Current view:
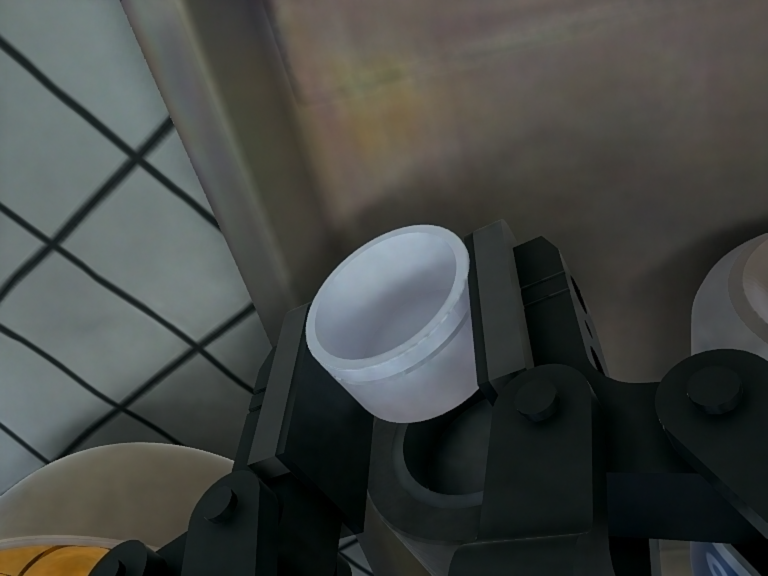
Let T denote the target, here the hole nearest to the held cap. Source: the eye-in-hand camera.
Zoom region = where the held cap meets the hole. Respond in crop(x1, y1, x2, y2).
crop(290, 210, 630, 550)
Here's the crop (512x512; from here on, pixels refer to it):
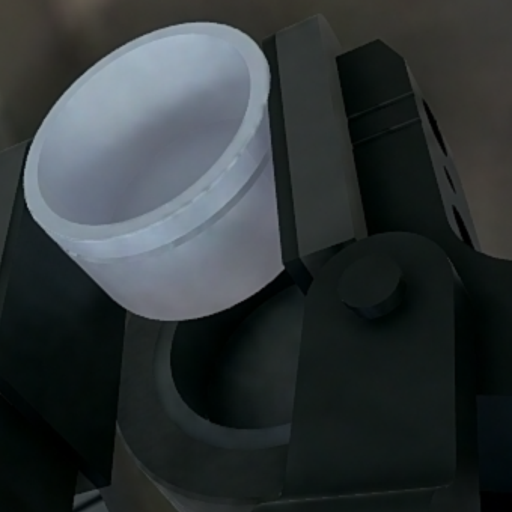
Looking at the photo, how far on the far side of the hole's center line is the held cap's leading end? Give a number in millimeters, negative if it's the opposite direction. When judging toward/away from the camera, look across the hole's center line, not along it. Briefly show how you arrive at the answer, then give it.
Leading end at (210, 213), hole at (282, 317)
Gap along the axis ≈ 16.5 mm
Pushed straight in, it lands at (271, 301)
Its miss has a component of 19.1 px away from the camera
Scale that way ≈ 5.5 px/mm
Offset = 19.1 / 5.5 = 3.5 mm
So: 3.5
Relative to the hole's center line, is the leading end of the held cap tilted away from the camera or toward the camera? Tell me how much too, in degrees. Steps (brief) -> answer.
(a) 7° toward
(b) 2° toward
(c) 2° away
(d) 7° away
Leading end at (210, 213)
10 mm back along its center line: (169, 161)
If it were straight, that would be at (169, 154)
The difference has a component of 5.7 px toward the camera
At about 4.7 px/mm, that's 5.7 / 4.7 = 1.2 mm
Its tail end leans asin(1.2 / 10) = 7° that way, so its leading end points away from the camera
So: d
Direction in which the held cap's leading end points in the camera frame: [0.50, 0.63, 0.59]
